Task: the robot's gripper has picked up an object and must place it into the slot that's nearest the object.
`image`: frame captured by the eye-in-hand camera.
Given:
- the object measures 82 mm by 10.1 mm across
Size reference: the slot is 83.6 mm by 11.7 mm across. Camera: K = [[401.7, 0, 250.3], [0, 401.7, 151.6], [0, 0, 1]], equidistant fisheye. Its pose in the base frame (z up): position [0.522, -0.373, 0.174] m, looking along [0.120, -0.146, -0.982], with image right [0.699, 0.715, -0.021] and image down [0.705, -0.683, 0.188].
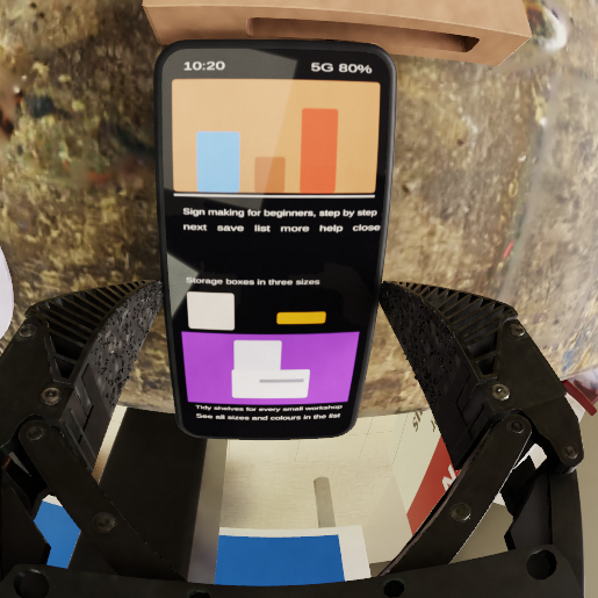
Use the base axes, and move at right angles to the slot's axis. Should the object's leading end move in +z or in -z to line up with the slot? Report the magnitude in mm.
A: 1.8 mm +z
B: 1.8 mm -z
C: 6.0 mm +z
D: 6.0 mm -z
A
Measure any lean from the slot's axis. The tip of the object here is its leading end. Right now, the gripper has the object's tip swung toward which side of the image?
Right
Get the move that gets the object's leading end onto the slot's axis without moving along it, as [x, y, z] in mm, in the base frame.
[22.0, 22.4, 1.8]
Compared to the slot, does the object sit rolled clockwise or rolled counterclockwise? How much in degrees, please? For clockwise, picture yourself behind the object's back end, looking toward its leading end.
0°
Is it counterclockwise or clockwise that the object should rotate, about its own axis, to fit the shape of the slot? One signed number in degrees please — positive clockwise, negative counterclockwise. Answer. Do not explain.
0
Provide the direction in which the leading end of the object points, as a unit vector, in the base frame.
[-0.71, 0.70, -0.04]
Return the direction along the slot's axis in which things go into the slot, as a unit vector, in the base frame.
[-0.63, 0.65, -0.42]
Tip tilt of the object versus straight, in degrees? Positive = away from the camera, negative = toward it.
-23°
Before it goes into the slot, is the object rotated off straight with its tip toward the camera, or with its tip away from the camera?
It's rotated with its tip toward the camera.
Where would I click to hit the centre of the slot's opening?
[369, 33]
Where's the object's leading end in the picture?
[277, 40]
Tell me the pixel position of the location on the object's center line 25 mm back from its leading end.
[276, 114]
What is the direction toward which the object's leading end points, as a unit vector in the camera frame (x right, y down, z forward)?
[0.01, -0.99, -0.15]
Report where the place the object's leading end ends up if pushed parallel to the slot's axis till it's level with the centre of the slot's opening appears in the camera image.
[277, 30]
